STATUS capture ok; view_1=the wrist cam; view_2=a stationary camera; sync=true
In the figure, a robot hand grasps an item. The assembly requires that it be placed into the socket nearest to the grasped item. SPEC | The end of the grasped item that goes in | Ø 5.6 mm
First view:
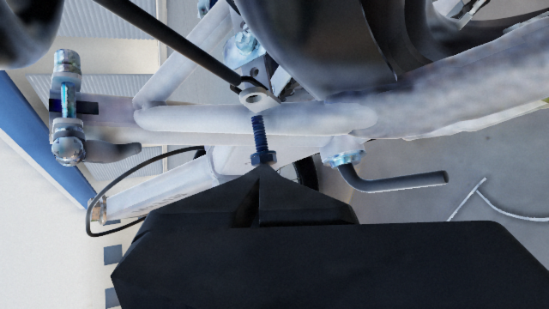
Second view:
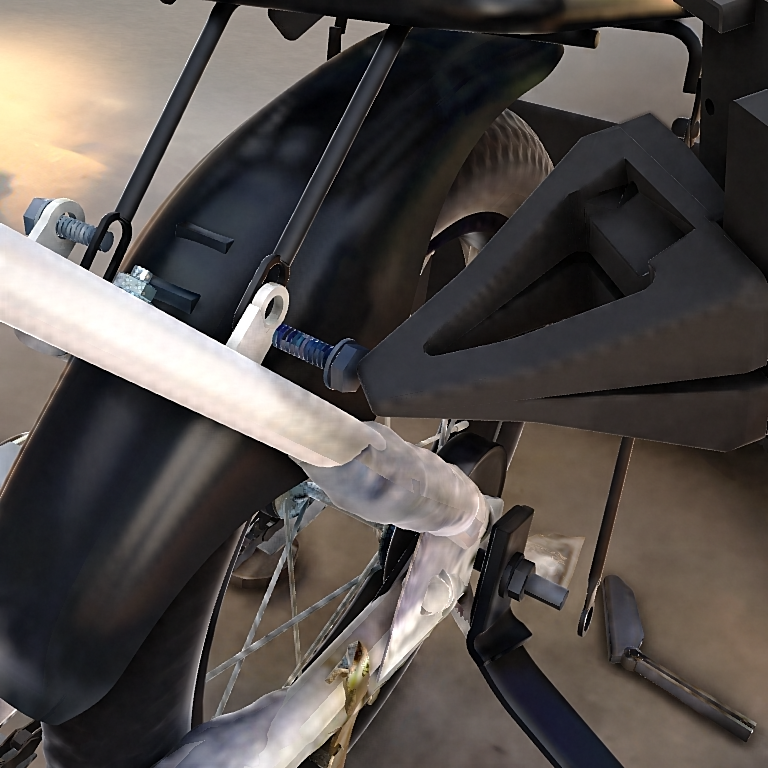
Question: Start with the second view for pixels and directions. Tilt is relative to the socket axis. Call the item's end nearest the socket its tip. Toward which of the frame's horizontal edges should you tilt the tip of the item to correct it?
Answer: Toward the bottom edge
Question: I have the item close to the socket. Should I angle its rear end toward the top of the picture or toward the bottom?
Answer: Top
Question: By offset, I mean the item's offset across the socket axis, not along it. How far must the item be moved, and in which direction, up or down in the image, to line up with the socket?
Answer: 5.0 mm up
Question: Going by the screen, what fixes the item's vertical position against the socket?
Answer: Bring it higher
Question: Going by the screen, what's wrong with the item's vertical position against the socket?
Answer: It's low
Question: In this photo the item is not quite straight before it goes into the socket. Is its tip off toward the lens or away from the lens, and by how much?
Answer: Away from the lens, 3°
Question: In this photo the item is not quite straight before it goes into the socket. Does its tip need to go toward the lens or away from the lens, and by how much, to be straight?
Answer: Toward the lens, 3°
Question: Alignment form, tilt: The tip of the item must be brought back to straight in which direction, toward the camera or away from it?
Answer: The tip must be brought back 3° toward the camera.
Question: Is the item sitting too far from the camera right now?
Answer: No
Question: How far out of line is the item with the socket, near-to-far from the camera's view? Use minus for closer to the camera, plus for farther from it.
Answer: -4.0 mm
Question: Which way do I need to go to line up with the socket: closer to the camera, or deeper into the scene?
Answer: Deeper into the scene.
